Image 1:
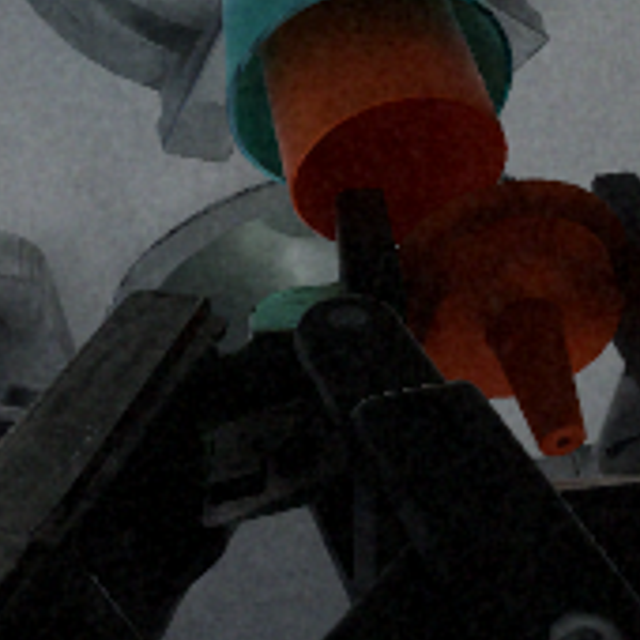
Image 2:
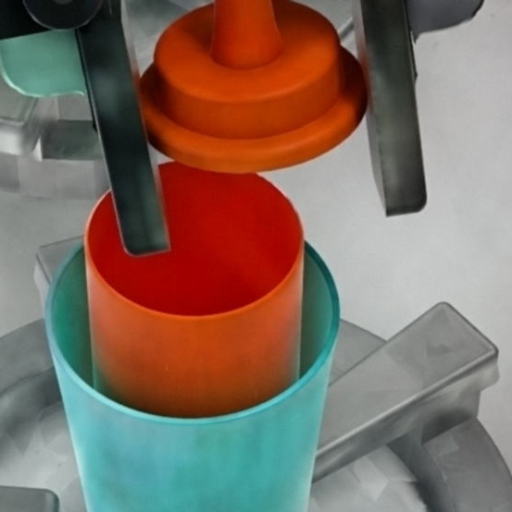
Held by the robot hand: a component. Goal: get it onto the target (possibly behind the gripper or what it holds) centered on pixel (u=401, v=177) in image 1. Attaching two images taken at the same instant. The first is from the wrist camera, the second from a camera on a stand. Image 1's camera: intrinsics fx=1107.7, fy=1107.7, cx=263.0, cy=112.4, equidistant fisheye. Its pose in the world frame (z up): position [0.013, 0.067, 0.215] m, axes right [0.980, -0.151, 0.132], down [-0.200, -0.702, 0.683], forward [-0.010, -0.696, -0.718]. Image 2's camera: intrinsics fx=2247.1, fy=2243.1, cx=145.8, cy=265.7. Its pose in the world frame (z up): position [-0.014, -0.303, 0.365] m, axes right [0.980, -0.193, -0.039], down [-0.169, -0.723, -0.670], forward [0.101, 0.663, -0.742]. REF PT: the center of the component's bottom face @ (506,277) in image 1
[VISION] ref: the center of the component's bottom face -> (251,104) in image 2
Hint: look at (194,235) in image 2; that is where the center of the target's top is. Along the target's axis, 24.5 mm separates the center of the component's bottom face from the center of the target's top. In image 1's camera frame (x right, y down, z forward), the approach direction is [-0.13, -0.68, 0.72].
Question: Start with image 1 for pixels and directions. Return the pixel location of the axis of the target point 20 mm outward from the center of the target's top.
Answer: (430,277)
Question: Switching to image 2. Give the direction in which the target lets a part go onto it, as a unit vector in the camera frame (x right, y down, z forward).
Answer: [0.04, 0.67, 0.74]
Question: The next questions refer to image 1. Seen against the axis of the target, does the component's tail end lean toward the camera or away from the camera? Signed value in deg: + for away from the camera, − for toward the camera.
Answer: -9
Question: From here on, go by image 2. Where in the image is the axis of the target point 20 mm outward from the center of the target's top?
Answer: (191,146)
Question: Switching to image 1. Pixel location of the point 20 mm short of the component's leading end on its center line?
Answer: (543,382)
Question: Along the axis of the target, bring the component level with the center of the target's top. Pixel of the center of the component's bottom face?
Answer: (462,154)
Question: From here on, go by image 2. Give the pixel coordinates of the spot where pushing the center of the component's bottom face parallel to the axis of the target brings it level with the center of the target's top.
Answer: (251,214)
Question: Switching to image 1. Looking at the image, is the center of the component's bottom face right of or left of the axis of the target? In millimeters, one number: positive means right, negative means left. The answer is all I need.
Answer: 10
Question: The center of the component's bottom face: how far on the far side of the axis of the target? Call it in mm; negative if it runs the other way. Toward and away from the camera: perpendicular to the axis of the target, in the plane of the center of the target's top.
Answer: -1
